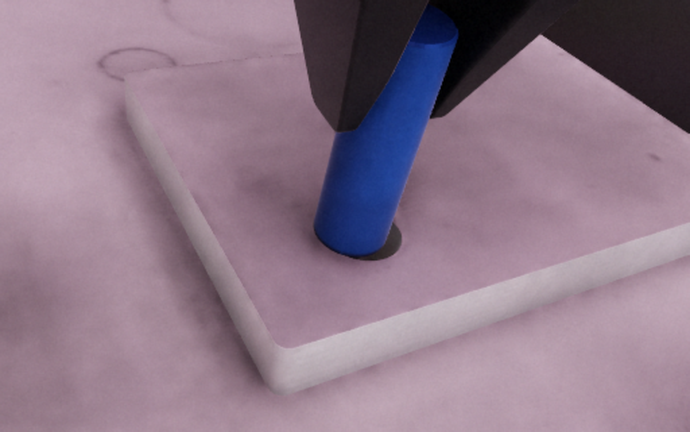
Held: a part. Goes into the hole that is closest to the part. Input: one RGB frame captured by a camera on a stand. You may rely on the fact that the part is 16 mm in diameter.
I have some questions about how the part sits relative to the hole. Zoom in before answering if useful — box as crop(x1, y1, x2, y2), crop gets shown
crop(210, 0, 570, 360)
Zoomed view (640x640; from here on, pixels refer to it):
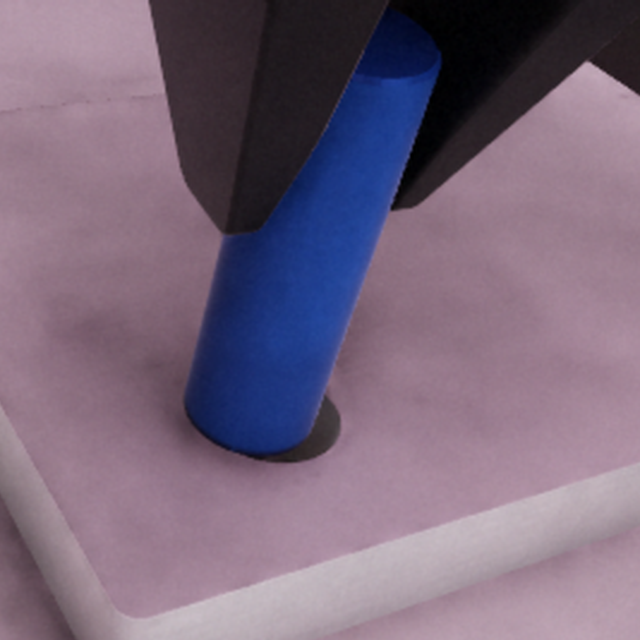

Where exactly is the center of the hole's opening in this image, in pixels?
[271, 413]

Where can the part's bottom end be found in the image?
[248, 410]

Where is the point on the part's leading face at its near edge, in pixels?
[237, 456]

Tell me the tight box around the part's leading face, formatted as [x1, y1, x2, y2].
[182, 363, 312, 459]

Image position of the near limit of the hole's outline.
[262, 460]

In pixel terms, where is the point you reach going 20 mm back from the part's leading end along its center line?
[286, 282]

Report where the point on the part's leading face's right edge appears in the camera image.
[312, 426]

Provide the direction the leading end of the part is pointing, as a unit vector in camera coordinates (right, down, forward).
[-0.20, 0.71, 0.68]

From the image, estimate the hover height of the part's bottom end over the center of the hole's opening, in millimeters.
2.2 mm

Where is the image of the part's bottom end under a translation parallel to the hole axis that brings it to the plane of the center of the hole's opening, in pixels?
[245, 423]

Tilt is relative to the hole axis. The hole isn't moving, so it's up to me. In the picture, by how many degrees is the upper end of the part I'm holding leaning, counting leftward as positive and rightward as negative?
-4°

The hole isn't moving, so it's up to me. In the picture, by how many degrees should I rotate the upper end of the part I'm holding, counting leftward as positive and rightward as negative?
4°

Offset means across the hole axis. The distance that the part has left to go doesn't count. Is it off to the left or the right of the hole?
left

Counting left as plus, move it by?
-2.9 mm

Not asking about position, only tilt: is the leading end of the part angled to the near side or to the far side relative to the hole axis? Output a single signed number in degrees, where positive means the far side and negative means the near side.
4

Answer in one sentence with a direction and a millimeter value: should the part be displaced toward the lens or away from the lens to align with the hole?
It should be displaced 2.8 mm away from the lens.

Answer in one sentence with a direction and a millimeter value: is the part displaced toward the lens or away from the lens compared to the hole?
It is displaced 2.8 mm toward the lens.
